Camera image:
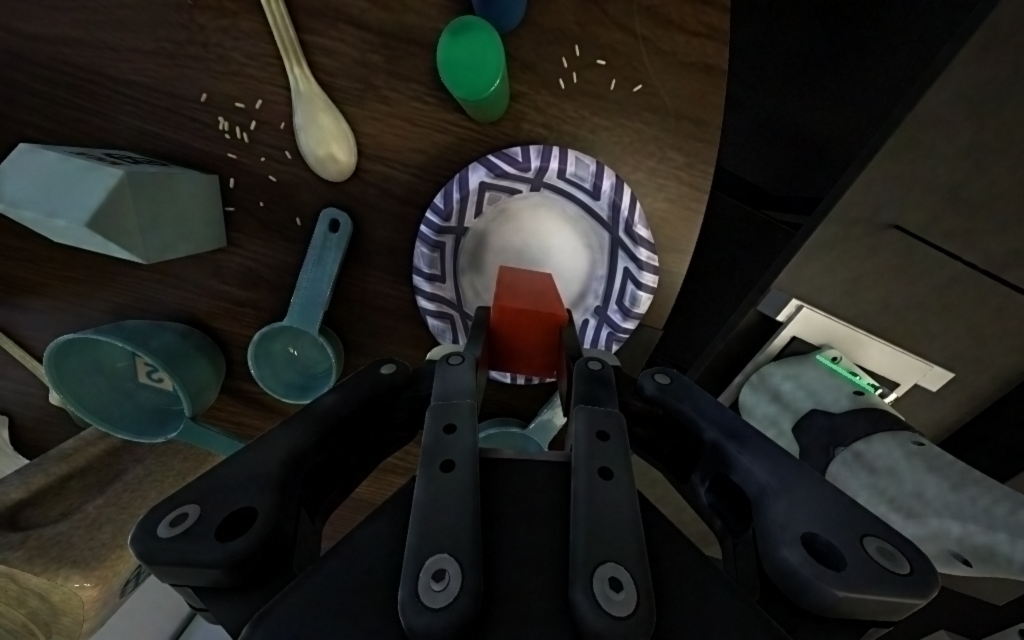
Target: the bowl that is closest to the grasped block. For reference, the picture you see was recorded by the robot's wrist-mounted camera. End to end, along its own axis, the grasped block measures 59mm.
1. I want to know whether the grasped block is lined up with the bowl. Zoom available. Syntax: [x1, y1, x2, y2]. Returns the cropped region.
[270, 80, 750, 560]
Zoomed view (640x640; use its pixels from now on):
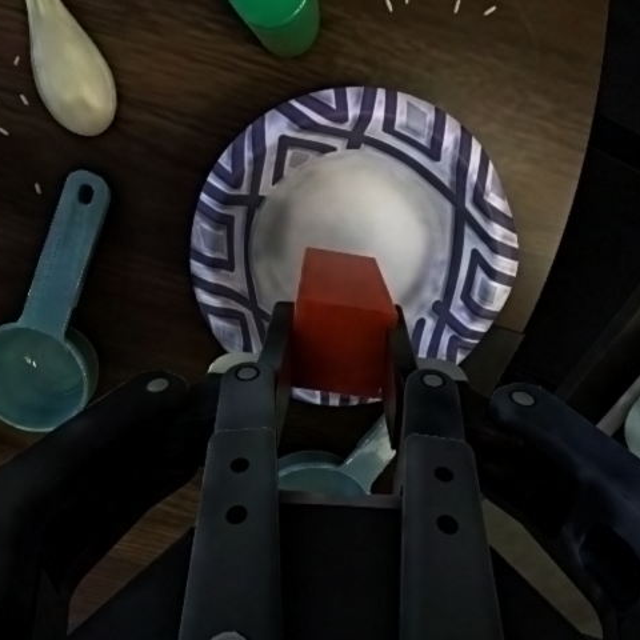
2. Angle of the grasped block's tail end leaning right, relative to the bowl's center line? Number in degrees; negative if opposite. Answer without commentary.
+1.4
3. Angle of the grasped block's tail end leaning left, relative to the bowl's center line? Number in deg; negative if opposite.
-1.4
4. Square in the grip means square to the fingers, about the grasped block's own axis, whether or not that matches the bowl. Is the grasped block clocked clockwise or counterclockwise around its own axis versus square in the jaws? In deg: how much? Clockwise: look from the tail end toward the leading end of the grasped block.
clockwise, 7.4°
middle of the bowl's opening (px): (350, 271)
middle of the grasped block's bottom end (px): (334, 285)
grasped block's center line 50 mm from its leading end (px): (338, 338)
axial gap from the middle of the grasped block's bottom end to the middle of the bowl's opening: 19.9 mm
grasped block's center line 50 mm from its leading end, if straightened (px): (334, 338)
